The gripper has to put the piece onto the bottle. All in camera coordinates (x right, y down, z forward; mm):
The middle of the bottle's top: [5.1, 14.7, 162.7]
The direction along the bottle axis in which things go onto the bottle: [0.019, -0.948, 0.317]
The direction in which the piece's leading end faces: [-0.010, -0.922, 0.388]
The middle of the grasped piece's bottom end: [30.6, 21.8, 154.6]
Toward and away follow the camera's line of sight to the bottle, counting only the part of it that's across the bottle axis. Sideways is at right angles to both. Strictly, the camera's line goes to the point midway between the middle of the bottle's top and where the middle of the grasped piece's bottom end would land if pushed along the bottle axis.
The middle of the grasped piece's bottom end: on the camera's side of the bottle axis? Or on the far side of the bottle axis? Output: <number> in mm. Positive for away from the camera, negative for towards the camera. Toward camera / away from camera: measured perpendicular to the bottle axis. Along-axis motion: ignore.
-3
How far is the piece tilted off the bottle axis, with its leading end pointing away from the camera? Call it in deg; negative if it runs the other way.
4
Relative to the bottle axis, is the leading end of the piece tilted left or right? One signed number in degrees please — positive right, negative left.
-2
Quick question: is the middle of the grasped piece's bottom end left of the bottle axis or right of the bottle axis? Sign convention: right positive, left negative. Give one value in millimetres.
26
